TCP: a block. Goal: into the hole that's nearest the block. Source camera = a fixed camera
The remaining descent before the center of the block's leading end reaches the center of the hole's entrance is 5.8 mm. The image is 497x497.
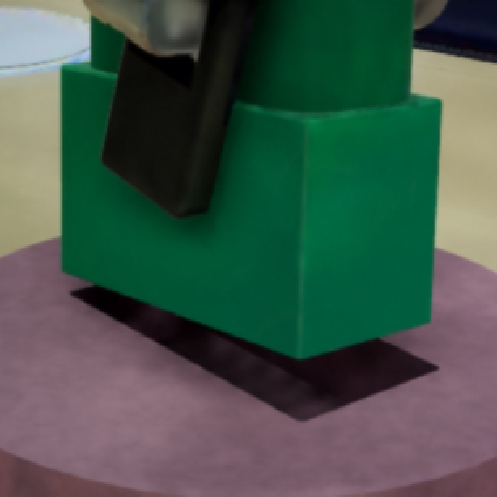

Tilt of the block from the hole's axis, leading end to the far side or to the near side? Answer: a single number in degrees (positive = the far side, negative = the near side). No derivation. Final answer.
-6

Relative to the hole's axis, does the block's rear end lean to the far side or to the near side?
far side

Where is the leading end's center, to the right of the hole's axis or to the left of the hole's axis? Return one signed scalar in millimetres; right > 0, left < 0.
-2

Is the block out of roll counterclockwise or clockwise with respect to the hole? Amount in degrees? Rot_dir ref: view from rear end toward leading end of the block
2° counterclockwise

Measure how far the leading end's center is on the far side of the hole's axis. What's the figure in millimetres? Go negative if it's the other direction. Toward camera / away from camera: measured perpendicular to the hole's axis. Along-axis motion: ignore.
+1

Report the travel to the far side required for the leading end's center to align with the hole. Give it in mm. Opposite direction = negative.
-1

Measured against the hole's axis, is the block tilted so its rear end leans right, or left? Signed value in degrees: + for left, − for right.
0

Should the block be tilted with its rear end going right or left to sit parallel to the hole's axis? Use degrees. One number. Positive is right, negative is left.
0
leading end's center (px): (238, 295)
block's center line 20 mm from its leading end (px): (240, 183)
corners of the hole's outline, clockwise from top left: (67, 292), (202, 254), (441, 368), (301, 422)
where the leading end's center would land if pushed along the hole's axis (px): (237, 326)
